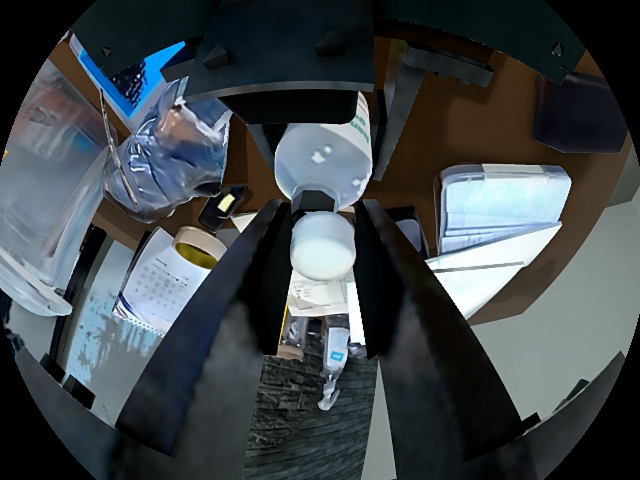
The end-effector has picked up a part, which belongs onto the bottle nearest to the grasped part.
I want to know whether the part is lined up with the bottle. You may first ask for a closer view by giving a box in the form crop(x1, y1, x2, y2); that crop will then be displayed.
crop(270, 170, 400, 300)
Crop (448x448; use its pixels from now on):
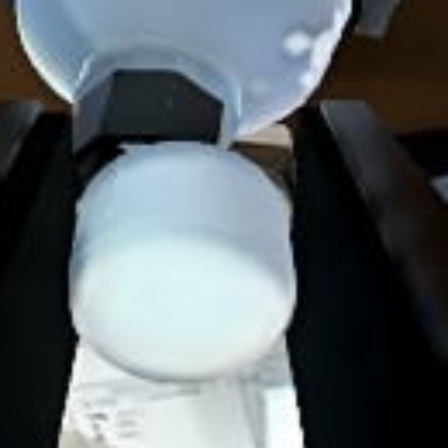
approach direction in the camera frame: [0.13, -0.83, 0.54]
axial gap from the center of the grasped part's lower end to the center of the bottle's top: 4 mm
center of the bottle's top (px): [141, 185]
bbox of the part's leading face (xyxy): [77, 141, 286, 303]
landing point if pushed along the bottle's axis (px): [186, 198]

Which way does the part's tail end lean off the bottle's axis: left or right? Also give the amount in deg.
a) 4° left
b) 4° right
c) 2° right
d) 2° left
b

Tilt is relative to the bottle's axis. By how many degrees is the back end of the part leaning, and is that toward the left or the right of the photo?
4°, toward the right.
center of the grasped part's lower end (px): [182, 229]
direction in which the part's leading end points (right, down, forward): [0.02, -0.65, 0.76]

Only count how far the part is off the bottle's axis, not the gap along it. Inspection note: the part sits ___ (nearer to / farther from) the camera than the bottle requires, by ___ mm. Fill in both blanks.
Farther from, 1 mm

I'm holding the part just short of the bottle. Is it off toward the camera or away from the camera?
It's off away from the camera.

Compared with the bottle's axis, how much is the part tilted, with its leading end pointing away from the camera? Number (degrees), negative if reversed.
17

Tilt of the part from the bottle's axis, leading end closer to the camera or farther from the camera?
farther
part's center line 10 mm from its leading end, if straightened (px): [169, 313]
